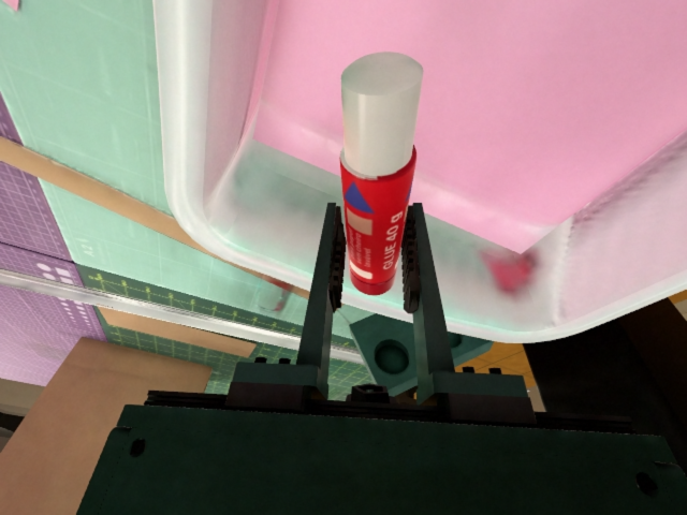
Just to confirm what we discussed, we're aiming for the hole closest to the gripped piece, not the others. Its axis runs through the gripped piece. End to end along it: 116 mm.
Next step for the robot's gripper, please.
Swing the gripped piece's rear end 9° away from the camera, pivoting on its leading end. Shift the gripped piece 10.0 mm right and 5.1 mm towards the camera. Then slide it straight in.

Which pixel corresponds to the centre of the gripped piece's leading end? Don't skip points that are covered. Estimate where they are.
(372, 275)

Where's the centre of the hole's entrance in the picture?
(391, 356)

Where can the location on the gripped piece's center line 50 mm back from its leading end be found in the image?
(369, 221)

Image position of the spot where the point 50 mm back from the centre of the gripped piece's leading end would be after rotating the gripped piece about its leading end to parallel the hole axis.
(366, 210)

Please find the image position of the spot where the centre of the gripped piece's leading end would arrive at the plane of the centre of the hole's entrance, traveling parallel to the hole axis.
(379, 350)
